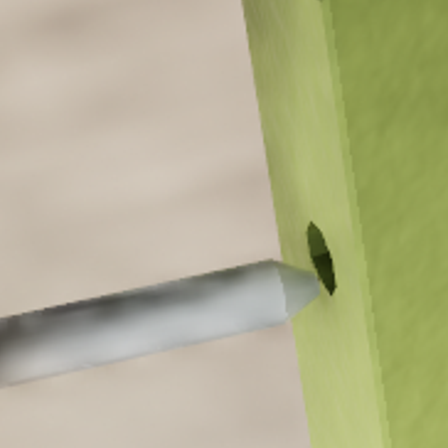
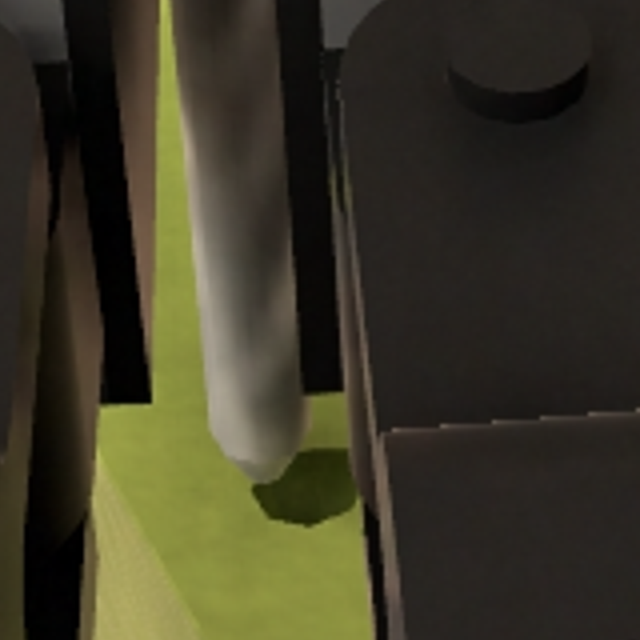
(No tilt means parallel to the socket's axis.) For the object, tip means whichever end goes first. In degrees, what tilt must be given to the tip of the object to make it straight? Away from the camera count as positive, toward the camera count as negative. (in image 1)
+3°
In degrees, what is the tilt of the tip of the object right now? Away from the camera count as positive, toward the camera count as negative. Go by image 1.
-3°
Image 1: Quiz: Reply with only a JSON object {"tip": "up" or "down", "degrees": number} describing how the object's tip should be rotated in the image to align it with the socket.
{"tip": "up", "degrees": 4}
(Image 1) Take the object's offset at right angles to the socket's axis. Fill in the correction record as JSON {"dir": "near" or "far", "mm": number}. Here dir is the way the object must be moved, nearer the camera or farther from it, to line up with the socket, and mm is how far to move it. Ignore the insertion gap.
{"dir": "far", "mm": 1.3}
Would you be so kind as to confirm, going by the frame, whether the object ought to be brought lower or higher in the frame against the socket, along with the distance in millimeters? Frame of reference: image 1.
Higher, 1.7 mm
